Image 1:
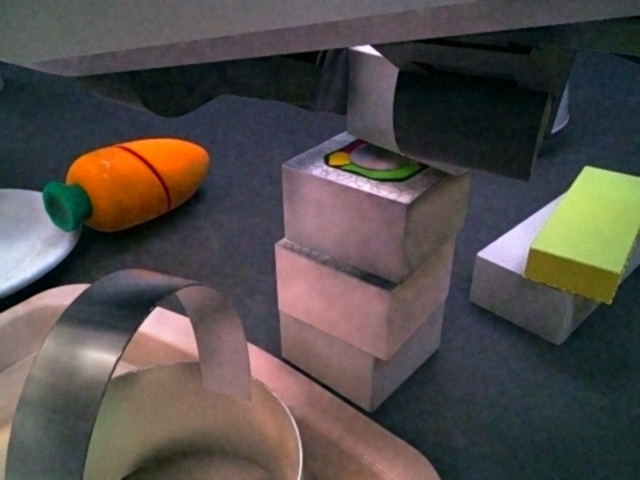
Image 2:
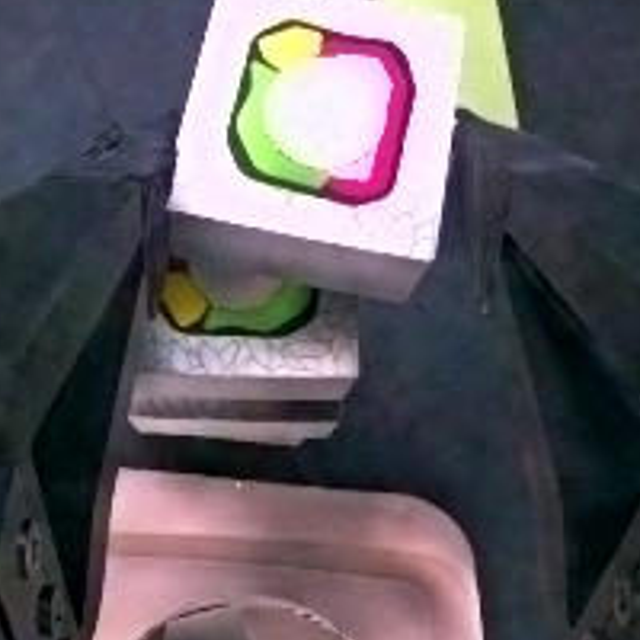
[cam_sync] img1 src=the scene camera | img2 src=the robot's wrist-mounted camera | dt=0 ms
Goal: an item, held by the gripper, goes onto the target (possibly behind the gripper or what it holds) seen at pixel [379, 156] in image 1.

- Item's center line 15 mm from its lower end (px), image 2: [317, 132]
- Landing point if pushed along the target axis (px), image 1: [442, 149]
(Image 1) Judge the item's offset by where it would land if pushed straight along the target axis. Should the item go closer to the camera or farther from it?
Closer
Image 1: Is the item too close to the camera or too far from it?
Too far
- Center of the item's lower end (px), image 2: [310, 170]
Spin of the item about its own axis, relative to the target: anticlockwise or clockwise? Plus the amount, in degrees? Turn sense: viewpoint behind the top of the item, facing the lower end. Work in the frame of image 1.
Clockwise, 11°
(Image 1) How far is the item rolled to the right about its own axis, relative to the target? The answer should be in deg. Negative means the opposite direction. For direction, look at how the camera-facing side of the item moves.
-11
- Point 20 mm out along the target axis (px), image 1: [383, 80]
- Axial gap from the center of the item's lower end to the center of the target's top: 4 mm
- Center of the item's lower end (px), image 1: [443, 136]
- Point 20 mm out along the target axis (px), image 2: [238, 219]
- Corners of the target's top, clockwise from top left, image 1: [278, 162], [358, 122], [476, 150], [408, 202]
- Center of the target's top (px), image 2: [238, 261]
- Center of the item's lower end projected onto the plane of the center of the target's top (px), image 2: [308, 179]
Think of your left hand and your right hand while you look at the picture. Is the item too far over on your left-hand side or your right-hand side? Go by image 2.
It's too far over on the right-hand side.
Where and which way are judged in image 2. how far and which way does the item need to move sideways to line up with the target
10 mm left
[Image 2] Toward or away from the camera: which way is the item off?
Away from the camera
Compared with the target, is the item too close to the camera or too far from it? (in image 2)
Too far
